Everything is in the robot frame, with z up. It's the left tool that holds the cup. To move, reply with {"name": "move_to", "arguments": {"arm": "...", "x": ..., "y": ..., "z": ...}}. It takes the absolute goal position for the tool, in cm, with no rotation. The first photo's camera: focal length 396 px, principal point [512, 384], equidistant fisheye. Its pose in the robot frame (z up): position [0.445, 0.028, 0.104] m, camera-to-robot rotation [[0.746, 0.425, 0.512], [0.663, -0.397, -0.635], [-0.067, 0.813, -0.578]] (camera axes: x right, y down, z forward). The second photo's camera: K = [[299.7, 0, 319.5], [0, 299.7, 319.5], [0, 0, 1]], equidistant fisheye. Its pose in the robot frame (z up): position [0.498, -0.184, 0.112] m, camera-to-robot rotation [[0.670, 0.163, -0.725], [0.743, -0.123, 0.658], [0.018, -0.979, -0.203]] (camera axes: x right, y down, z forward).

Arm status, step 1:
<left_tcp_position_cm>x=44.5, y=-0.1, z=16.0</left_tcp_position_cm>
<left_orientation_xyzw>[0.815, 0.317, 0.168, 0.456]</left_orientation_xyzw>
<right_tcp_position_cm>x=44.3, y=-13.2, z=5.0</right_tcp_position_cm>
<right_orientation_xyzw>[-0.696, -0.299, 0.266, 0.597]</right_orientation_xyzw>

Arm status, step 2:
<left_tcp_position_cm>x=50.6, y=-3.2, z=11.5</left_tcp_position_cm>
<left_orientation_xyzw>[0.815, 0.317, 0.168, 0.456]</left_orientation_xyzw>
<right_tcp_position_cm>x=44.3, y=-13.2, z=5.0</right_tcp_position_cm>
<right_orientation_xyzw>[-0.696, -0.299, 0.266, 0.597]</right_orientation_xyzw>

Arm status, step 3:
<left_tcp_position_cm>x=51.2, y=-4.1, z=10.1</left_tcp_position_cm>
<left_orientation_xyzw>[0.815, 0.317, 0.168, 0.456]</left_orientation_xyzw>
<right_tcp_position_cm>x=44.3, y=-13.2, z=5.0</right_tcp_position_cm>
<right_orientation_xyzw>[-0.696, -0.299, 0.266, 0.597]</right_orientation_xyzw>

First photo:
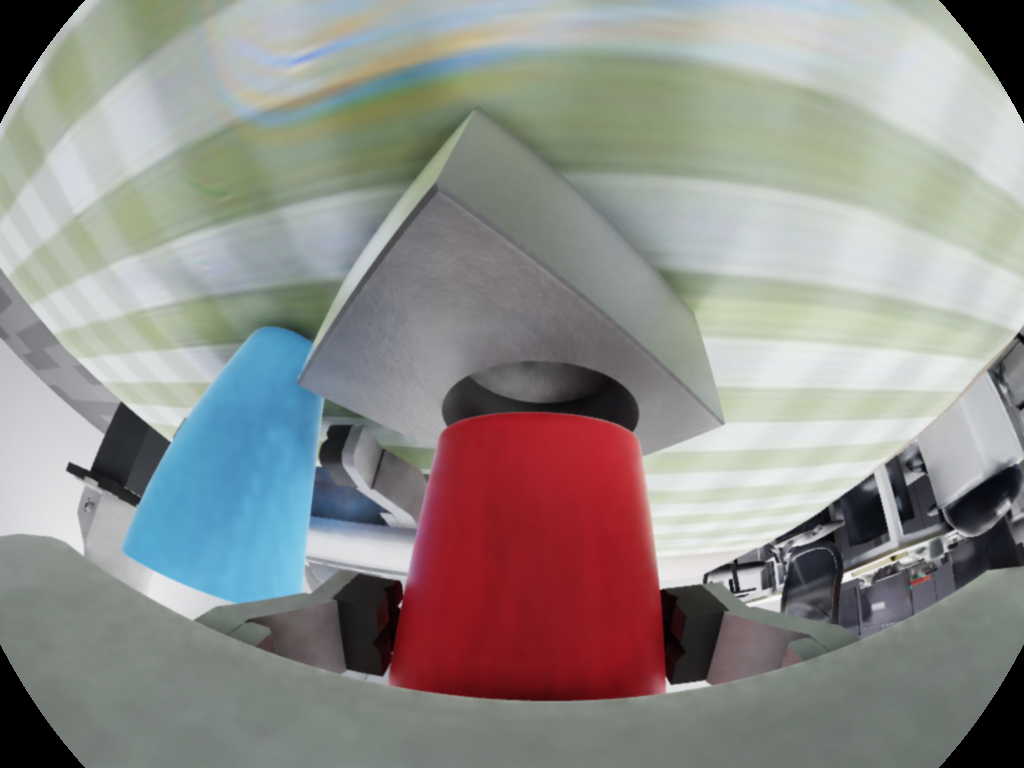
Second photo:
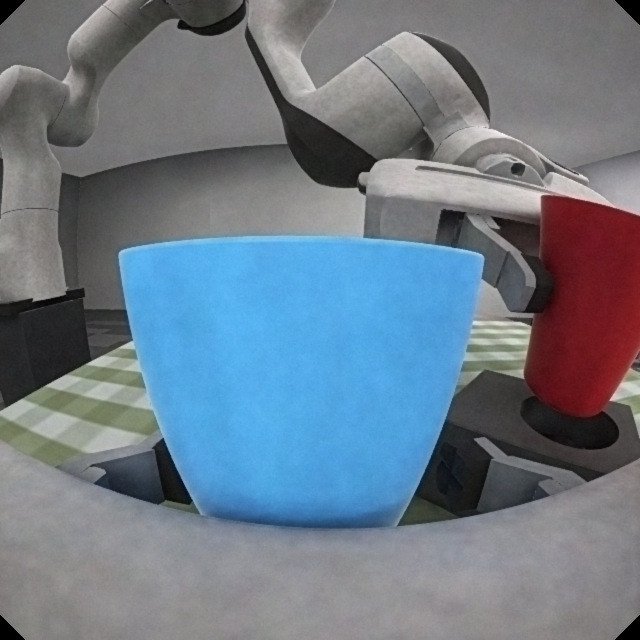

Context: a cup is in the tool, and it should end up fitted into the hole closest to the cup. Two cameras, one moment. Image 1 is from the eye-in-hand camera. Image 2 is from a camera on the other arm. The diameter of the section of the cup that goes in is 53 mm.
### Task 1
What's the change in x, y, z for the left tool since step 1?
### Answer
x=6.7, y=-4.0, z=-5.9

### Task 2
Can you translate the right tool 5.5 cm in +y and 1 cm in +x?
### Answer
{"name": "move_to", "arguments": {"arm": "right", "x": 45.3, "y": -7.7, "z": 5.0}}

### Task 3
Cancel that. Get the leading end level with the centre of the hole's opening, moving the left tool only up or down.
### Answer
{"name": "move_to", "arguments": {"arm": "left", "x": 51.2, "y": -4.1, "z": 9.0}}
